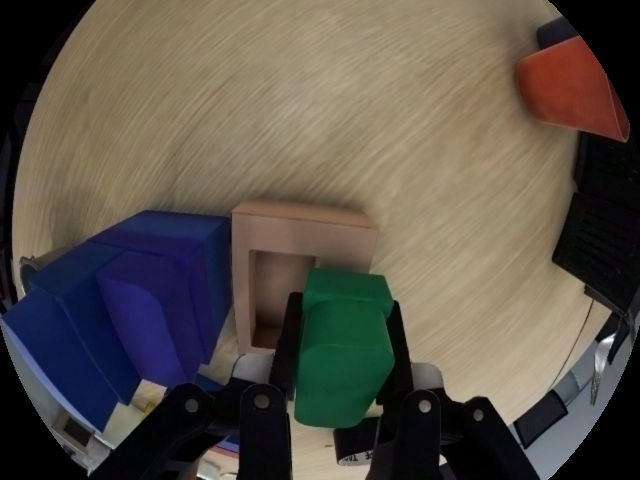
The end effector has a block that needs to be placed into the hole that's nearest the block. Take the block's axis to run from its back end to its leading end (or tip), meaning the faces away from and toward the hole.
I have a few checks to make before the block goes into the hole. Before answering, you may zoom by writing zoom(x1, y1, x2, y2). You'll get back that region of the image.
zoom(150, 160, 410, 420)
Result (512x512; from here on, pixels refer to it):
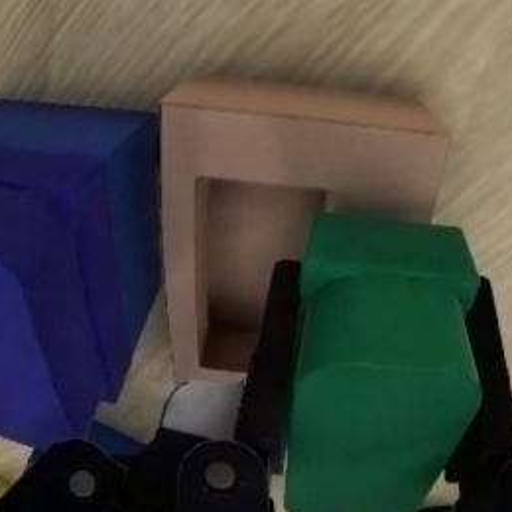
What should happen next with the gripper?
Swing the block's back end 7.1° to the right, pivoting on its leading end. Shift the block 27.1 mm to the left and 1.9 mm toward the viewer. Then push it straight in.
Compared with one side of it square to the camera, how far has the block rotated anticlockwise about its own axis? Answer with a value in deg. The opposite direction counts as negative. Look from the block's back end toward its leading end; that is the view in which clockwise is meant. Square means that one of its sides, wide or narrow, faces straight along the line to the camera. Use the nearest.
-9.0
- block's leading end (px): (367, 330)
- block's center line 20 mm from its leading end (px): (367, 394)
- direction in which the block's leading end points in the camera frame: [0.05, -0.36, 0.93]
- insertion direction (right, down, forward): [-0.07, -0.36, 0.93]
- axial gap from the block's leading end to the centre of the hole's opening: 13.7 mm
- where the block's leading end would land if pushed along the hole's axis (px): (360, 295)
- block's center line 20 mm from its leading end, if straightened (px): (379, 393)
